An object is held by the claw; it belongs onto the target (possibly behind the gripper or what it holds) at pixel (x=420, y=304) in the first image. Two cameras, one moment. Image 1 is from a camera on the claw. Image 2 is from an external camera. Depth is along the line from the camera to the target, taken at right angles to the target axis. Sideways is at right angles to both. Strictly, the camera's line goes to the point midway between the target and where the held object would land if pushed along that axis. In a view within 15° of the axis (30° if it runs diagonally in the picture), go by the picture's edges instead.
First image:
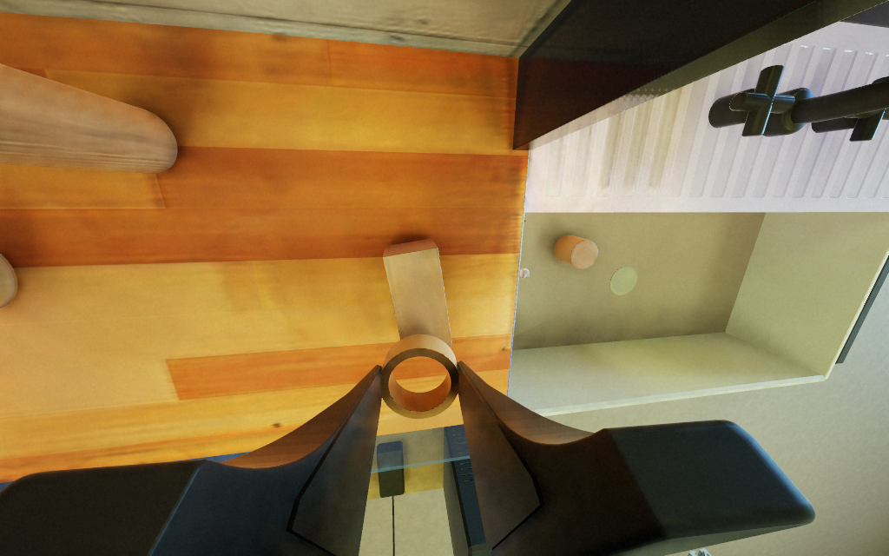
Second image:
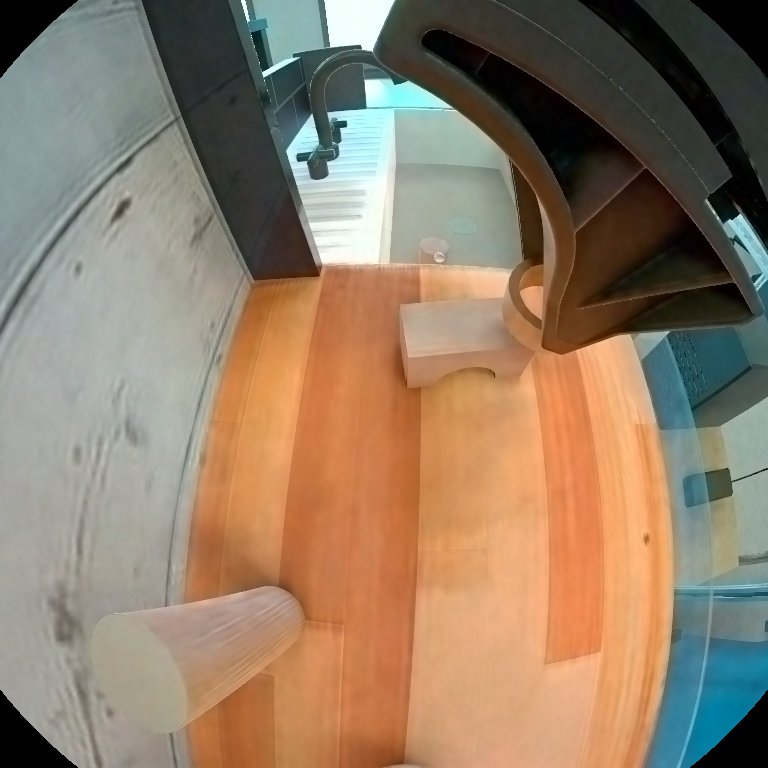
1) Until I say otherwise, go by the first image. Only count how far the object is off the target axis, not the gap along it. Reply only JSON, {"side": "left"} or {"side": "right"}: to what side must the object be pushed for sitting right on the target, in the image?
{"side": "right"}

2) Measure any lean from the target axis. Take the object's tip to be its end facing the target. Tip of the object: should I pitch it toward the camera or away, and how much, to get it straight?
Toward, 4°

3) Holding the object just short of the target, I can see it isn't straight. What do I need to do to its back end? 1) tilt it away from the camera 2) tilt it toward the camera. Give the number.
1

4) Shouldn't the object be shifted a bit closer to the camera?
Yes

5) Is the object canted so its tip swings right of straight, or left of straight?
Right
